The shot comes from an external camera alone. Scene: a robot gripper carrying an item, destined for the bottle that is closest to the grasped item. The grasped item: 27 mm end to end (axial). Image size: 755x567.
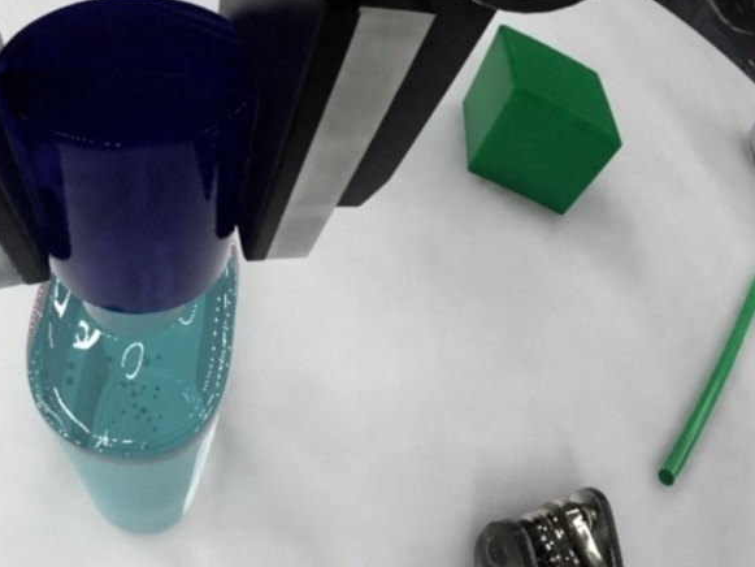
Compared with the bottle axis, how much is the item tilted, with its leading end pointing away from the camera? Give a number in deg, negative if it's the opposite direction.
0
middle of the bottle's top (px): x=135, y=287
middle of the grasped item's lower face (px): x=138, y=236
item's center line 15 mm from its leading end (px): x=132, y=148
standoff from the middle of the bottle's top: 15 mm
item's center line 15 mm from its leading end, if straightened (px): x=132, y=149
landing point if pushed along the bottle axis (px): x=141, y=298
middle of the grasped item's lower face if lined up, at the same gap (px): x=130, y=224
